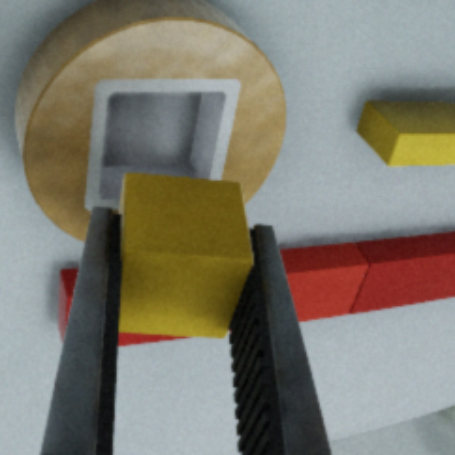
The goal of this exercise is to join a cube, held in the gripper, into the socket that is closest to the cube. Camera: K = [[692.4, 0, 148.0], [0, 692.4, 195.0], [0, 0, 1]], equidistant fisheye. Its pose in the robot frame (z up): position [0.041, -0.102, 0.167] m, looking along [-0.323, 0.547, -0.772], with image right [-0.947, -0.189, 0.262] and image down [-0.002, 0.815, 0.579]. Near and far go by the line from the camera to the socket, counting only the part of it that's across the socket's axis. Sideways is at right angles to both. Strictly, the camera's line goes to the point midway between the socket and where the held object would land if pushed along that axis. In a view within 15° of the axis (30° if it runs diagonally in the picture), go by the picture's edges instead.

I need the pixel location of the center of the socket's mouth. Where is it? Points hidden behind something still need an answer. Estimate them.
(161, 146)
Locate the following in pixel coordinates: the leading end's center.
(174, 218)
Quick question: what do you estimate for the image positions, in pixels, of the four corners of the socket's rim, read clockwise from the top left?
(108, 92), (227, 91), (206, 193), (98, 200)
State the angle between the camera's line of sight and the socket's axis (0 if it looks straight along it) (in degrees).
36°
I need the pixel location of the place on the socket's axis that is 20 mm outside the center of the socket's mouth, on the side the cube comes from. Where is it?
(184, 189)
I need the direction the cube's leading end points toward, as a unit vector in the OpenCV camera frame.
[-0.01, -0.68, 0.73]
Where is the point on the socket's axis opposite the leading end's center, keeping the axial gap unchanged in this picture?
(180, 182)
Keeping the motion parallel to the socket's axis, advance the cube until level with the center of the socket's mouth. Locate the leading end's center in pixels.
(156, 180)
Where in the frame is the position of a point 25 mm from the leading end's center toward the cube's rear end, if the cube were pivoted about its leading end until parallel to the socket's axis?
(206, 283)
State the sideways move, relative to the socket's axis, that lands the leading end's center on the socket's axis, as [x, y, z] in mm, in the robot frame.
[0.9, -10.8, 0.0]
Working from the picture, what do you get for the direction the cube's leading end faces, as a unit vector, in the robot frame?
[-0.22, -0.15, -0.96]
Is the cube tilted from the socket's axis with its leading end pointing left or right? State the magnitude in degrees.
right, 16°
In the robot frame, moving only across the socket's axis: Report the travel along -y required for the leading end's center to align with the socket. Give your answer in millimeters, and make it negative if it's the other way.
10.8
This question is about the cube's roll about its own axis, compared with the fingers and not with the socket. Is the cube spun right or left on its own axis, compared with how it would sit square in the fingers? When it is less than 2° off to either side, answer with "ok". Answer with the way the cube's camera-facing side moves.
ok
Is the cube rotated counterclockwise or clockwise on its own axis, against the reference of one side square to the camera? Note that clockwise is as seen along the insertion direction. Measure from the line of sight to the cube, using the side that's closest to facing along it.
clockwise
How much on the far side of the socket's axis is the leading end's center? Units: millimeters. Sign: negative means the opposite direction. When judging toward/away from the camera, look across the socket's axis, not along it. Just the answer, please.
9.5
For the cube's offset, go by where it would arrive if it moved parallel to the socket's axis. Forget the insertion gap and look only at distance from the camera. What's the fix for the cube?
Move it toward the camera.
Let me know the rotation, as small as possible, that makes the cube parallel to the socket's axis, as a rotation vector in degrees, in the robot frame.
[9, -13, 0]
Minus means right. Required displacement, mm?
-5.2 mm
